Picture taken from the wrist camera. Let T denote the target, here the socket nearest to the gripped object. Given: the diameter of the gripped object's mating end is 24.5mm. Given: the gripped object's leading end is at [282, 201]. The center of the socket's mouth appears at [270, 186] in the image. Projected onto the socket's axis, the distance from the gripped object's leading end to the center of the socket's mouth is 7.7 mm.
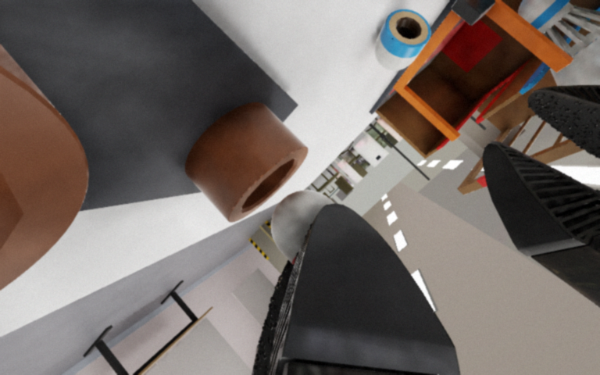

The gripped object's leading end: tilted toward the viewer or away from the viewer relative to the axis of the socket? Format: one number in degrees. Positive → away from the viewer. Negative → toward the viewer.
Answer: 9
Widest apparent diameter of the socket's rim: 75 px
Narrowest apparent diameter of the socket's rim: 15 px
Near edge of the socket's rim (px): [265, 179]
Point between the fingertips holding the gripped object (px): [317, 216]
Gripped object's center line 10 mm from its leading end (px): [300, 219]
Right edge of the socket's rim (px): [297, 160]
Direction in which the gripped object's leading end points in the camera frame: [-0.70, -0.67, 0.27]
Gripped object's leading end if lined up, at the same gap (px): [284, 199]
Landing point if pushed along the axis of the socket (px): [269, 187]
